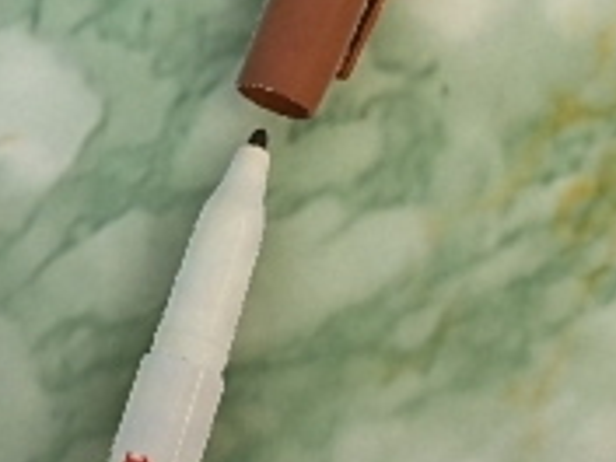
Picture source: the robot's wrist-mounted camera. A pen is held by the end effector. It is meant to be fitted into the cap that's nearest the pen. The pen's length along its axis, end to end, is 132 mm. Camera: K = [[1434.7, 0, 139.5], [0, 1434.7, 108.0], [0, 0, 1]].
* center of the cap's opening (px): (273, 102)
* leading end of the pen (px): (262, 128)
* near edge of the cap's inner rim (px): (277, 93)
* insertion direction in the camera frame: [0.40, -0.89, 0.21]
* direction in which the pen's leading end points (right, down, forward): [0.32, -0.86, 0.39]
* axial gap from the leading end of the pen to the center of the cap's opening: 2.5 mm
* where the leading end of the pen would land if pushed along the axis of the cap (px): (269, 111)
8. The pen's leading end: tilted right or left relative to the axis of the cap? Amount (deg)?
left, 5 degrees
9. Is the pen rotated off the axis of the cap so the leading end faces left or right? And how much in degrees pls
left, 5 degrees
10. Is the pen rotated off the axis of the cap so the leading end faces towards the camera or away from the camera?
away
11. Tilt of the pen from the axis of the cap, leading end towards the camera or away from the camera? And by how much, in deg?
away, 11 degrees
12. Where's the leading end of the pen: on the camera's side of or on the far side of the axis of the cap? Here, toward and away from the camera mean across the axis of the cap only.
far side
